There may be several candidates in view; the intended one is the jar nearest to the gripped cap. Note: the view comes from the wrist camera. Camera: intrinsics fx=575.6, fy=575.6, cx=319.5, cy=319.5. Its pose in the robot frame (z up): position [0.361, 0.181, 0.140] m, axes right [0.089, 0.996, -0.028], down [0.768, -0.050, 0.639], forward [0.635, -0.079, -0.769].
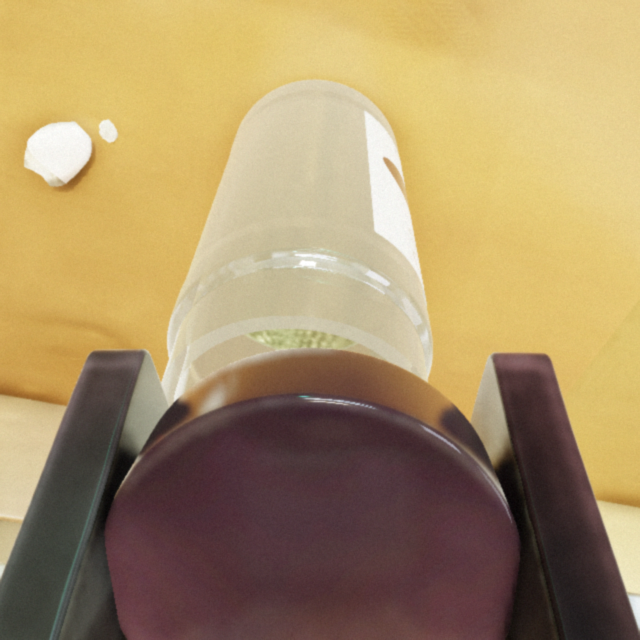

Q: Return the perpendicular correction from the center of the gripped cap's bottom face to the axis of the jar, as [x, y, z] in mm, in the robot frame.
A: [-0.7, -3.3, 0.0]

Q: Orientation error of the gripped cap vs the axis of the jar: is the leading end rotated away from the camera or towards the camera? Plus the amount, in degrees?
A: away, 20°

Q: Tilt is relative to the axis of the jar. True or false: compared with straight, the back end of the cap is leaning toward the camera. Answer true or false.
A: true

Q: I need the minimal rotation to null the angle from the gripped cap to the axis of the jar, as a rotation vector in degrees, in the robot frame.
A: [1, 20, 0]

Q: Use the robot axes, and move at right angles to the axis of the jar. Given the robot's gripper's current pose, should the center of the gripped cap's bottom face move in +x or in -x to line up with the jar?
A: -x

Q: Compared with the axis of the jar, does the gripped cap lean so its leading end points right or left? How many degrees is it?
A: right, 2°

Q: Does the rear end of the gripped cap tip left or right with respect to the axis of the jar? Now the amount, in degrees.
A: left, 2°

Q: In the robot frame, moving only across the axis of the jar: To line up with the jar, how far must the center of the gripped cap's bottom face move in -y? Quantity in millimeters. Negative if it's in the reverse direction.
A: +3
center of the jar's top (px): (295, 420)
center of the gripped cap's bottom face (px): (314, 512)
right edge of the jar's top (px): (431, 428)
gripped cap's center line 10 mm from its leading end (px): (310, 573)
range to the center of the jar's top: 8.3 cm
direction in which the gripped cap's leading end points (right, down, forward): [0.04, -0.33, 0.94]
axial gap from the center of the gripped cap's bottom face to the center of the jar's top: 14 mm
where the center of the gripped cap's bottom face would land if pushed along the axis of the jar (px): (318, 422)
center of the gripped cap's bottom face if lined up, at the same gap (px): (287, 510)
